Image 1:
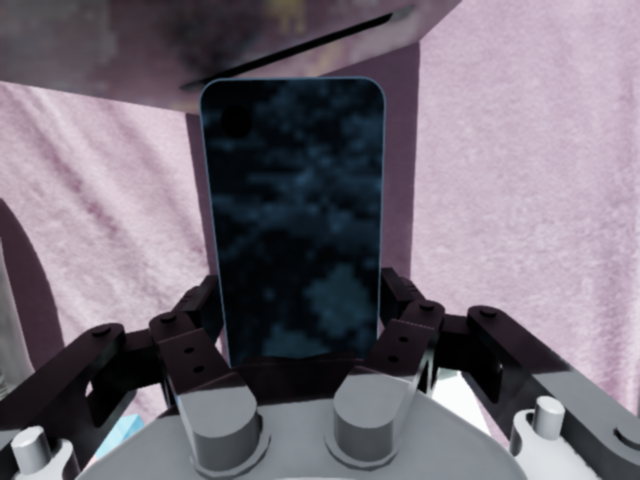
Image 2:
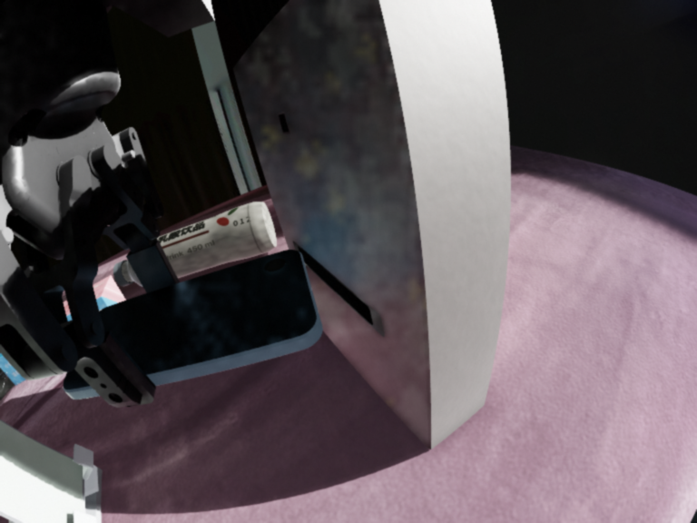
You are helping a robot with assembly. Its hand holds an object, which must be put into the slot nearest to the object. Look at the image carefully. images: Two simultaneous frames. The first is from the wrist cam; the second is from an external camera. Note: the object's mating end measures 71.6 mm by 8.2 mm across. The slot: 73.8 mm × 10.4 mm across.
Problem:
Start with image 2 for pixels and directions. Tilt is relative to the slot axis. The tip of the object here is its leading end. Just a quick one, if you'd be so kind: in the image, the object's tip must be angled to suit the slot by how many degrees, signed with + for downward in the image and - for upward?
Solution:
-10.1°
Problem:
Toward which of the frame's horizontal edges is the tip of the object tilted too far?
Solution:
Toward the bottom edge
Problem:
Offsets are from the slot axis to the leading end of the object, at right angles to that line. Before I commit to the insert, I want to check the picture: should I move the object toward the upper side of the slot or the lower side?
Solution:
Move it toward the lower side in the picture.
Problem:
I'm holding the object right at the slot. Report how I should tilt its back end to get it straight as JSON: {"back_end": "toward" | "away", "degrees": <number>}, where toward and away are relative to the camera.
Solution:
{"back_end": "toward", "degrees": 12.2}
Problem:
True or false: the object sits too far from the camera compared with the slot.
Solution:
True
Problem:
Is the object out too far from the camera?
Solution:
Yes
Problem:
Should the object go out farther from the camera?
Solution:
No
